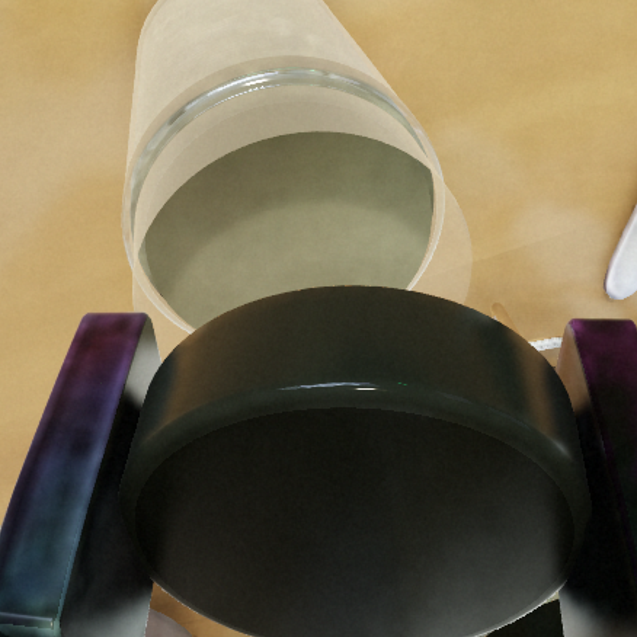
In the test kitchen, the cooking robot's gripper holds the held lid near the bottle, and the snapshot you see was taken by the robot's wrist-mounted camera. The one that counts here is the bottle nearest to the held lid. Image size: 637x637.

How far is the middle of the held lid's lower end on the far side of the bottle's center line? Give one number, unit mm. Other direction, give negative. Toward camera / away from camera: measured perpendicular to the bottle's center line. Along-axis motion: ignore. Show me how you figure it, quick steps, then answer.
Leading end at (357, 456), bottle at (291, 238)
Gap along the axis ≈ 30.1 mm
Pushed straight on, it lands at (308, 290)
Its miss has a component of 55.1 px farther from the camera
Scale that way ≈ 6.37 px/mm
Offset = 55.1 / 6.37 = 8.6 mm
Answer: 8.6
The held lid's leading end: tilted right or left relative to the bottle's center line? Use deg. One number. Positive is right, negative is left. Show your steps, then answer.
Leading end at (357, 456)
10 mm back along its center line: (353, 536)
If it were straight, that would be at (379, 531)
The difference has a component of 26.0 px left
At about 10.5 px/mm, that's 26.0 / 10.5 = 2.5 mm
Its rear end leans asin(2.5 / 10) = 14° that way, so its leading end points right
Answer: 14
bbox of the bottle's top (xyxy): [145, 102, 430, 351]
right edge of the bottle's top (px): (431, 198)
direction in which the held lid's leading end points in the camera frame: [0.07, -0.67, 0.74]
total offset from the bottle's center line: 8.7 mm
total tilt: 14°
